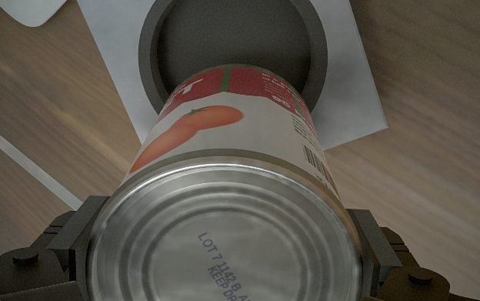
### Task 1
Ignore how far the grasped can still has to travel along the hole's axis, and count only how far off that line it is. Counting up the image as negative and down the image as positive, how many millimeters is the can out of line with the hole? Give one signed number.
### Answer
+32.4 mm
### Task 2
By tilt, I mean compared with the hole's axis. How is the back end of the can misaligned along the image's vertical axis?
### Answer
Tilted down
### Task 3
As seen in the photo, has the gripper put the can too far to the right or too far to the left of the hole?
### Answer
It has put it too far to the right.
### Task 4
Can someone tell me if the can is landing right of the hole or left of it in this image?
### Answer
It's landing right of it.
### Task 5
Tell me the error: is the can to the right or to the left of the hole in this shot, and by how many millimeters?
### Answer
To the right, 1.0 millimeters
